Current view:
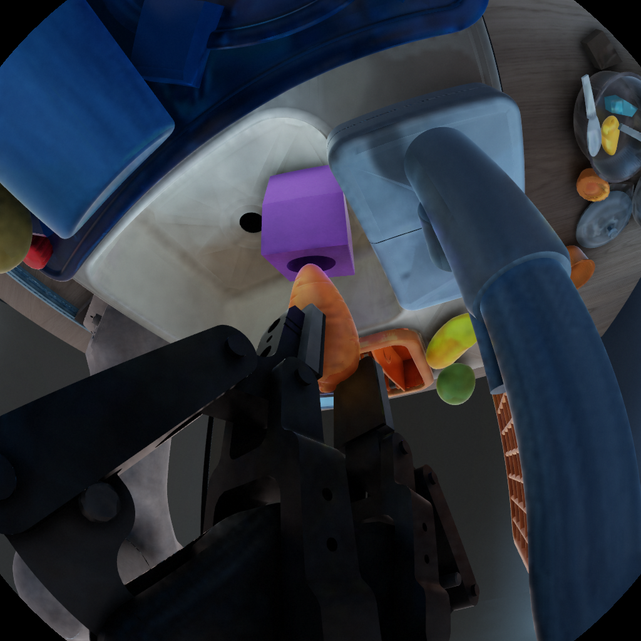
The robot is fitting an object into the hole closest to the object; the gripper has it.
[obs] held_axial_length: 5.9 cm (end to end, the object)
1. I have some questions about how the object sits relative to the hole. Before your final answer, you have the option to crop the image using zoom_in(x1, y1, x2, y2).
zoom_in(160, 130, 430, 400)
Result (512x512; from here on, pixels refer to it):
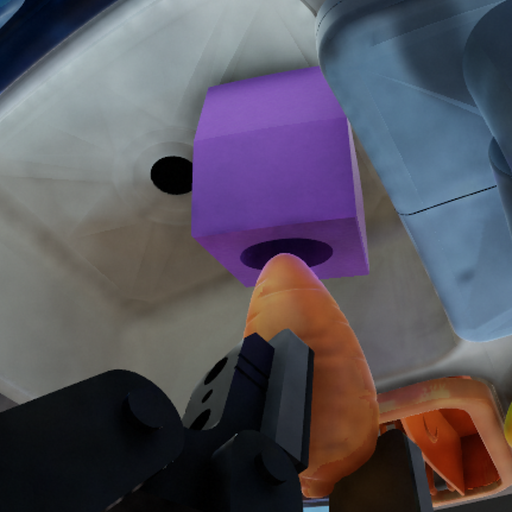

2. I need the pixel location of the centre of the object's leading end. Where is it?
[284, 256]

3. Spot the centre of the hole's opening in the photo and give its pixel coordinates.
[286, 256]

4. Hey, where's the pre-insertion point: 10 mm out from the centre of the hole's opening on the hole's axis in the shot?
[288, 289]

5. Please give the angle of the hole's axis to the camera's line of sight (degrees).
70°

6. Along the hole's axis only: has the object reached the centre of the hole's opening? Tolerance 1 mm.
No

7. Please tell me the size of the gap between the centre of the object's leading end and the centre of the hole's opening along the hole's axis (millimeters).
6 mm

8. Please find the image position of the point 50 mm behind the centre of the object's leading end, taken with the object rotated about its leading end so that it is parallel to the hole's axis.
[294, 460]

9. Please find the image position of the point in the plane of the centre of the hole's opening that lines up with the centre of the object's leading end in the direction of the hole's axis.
[283, 232]

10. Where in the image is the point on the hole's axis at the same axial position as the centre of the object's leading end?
[287, 277]

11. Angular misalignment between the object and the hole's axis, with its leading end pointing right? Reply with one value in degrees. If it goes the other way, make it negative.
-6

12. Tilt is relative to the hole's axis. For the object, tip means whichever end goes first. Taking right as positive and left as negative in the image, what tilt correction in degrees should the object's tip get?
6°

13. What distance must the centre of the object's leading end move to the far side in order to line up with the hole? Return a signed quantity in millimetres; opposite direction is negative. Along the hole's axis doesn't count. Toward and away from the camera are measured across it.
+18

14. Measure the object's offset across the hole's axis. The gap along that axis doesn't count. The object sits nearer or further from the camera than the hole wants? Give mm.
Nearer, 18 mm.

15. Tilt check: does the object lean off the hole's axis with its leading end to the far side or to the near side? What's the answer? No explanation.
Far side

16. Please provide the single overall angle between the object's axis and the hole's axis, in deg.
9°
